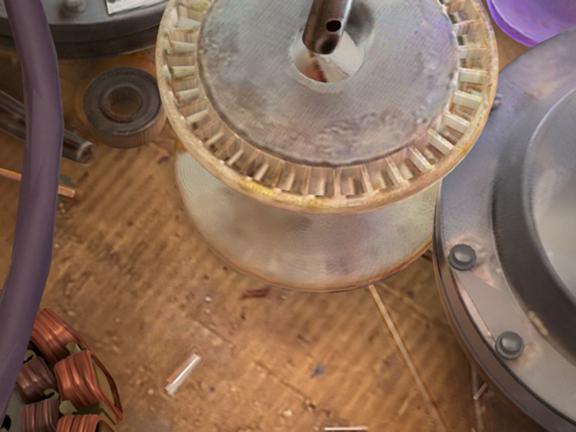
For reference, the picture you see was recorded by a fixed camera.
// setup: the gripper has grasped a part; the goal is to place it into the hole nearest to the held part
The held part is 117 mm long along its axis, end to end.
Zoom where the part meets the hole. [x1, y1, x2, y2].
[260, 0, 400, 140]
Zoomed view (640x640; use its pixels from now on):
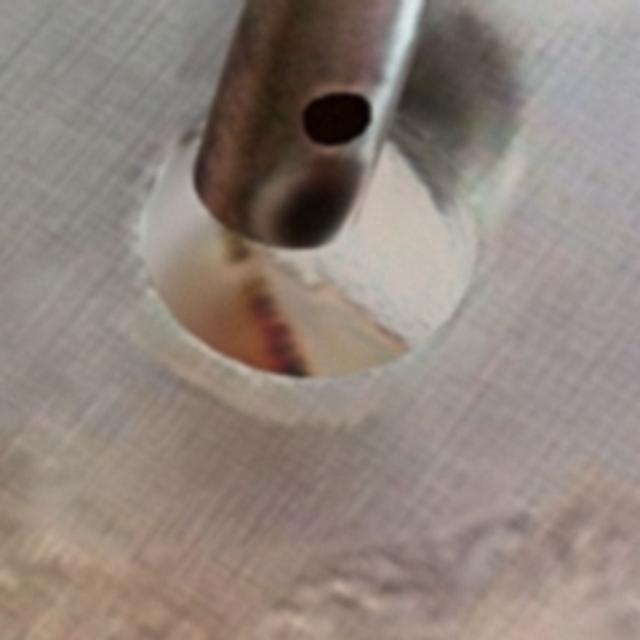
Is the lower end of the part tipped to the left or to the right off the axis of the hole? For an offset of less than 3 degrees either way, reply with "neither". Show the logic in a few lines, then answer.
Lower end at [275, 193]
10 mm back along its center line: [305, 98]
If it were straight, that would be at [281, 121]
The difference has a component of 22.3 px to the right
At about 12.73 px/mm, that's 22.3 / 12.73 = 1.8 mm
Its back end leans asin(1.8 / 10) = 10° that way, so its lower end points to the left
So: Left
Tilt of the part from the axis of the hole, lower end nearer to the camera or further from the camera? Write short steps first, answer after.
Lower end at [275, 193]
10 mm back along its center line: [305, 98]
If it were straight, that would be at [281, 121]
The difference has a component of 29.8 px further from the camera
At about 10.63 px/mm, that's 29.8 / 10.63 = 2.8 mm
Its back end leans asin(2.8 / 10) = 16° that way, so its lower end points nearer to the camera
So: Nearer
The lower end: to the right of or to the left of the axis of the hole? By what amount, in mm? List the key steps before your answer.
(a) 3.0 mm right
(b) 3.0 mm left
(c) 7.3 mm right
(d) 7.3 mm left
Lower end at [275, 193], hole at [309, 233]
Gap along the axis ≈ 5.5 mm
Pushed straight in, it lands at [272, 231]
Its miss has a component of 36.7 px to the left
Scale that way ≈ 12.35 px/mm
Offset = 36.7 / 12.35 = 3.0 mm
So: b
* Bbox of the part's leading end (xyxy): [190, 134, 360, 253]
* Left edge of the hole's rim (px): [139, 219]
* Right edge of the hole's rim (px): [478, 248]
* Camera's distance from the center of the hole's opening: 44.0 cm
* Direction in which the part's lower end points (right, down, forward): [-0.22, 0.64, 0.74]
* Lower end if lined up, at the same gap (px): [312, 195]
